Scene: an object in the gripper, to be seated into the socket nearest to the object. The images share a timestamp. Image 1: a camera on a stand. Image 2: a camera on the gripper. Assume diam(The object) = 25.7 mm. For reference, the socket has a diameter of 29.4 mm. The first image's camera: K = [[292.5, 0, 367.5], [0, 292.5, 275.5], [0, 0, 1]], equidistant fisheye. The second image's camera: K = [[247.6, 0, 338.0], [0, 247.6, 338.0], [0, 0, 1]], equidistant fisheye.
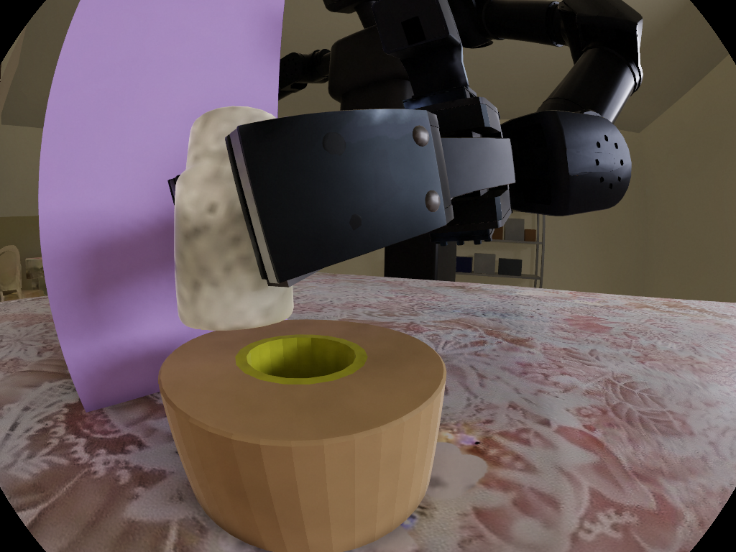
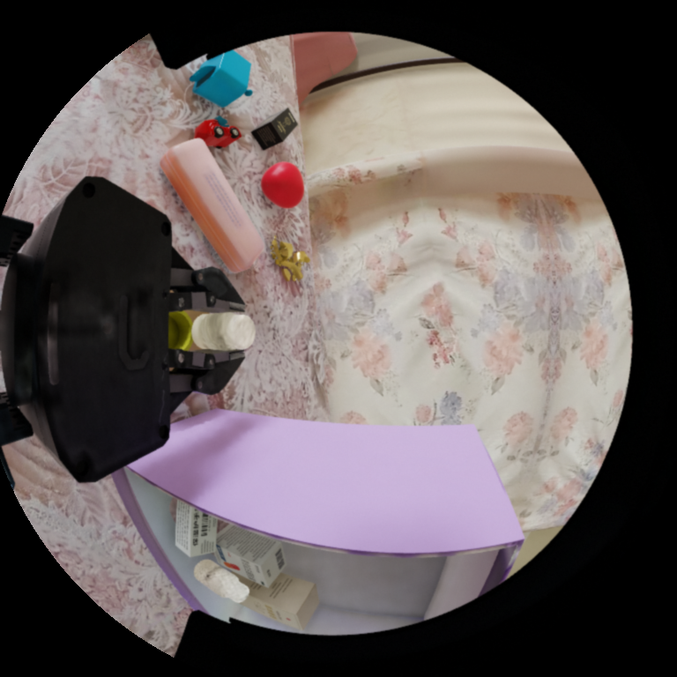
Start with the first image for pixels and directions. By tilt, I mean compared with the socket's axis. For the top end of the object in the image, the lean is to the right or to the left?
left

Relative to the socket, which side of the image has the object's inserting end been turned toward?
Right

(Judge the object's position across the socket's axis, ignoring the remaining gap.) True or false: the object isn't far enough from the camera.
True

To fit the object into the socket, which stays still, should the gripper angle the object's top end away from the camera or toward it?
Angle the top end 3.4 degrees toward the camera.

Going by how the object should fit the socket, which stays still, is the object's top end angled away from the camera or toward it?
The top end is angled 3.4 degrees away from the camera.

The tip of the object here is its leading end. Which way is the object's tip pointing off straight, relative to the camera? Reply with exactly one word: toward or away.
toward

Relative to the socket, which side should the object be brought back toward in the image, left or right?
Right

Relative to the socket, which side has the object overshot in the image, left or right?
Left
